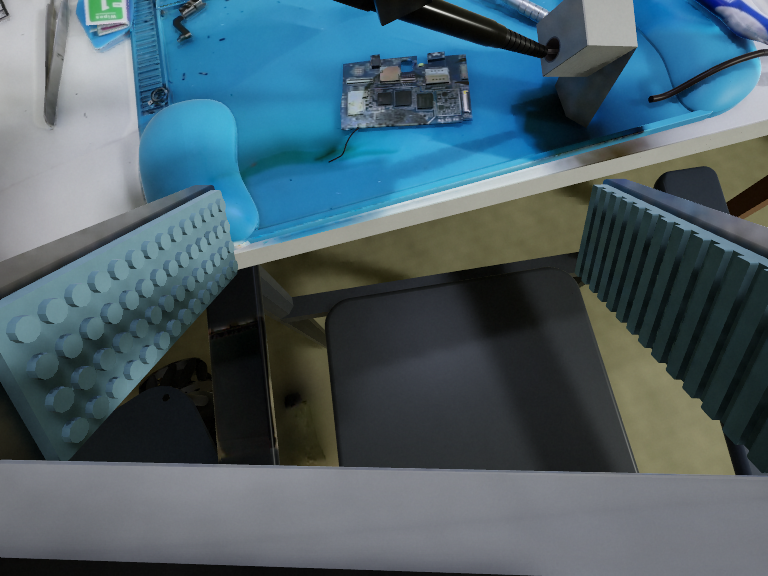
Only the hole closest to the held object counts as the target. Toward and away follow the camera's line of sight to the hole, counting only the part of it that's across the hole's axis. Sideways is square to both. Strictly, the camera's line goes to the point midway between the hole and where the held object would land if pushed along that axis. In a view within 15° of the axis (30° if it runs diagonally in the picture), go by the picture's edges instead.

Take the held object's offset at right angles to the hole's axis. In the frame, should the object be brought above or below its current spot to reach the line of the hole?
Above

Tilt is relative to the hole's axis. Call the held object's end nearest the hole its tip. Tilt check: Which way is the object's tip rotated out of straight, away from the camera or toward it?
The tip is rotated 6.6° away from the camera.

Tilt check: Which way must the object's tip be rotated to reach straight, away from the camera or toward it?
The tip must be rotated 6.6° toward the camera.

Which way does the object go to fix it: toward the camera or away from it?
Toward the camera, 2.1 mm.

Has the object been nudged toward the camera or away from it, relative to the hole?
Away from it

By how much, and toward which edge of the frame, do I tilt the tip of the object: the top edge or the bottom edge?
10.8° toward the top edge

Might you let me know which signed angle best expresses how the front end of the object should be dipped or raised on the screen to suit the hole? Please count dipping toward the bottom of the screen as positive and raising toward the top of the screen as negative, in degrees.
-10.8°
